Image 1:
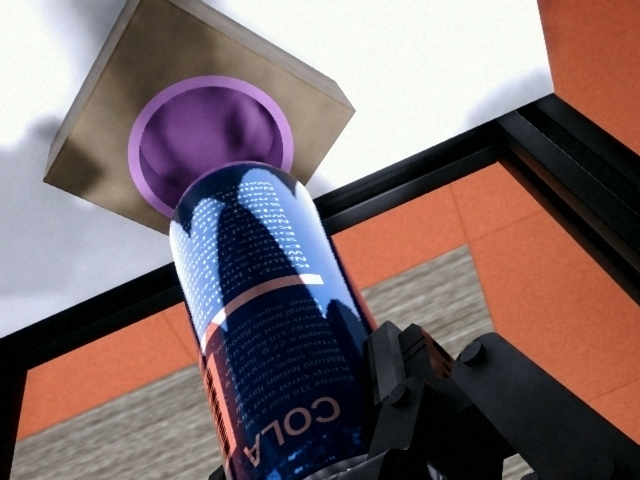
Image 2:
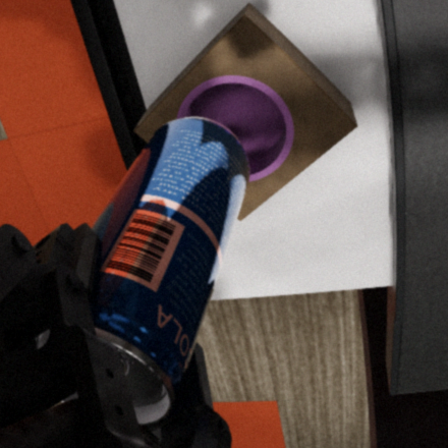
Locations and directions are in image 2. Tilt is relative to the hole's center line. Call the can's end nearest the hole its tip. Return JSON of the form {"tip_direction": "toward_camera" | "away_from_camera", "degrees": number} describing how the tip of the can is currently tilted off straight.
{"tip_direction": "toward_camera", "degrees": 5}

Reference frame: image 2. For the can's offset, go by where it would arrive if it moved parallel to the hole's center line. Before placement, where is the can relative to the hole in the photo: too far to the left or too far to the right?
It's too far to the left.

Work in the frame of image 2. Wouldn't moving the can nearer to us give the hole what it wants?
Yes

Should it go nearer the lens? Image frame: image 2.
Yes

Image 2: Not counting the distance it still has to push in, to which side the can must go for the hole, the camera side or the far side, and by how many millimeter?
To the camera side, 8 mm.

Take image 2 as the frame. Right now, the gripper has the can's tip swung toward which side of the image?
Right
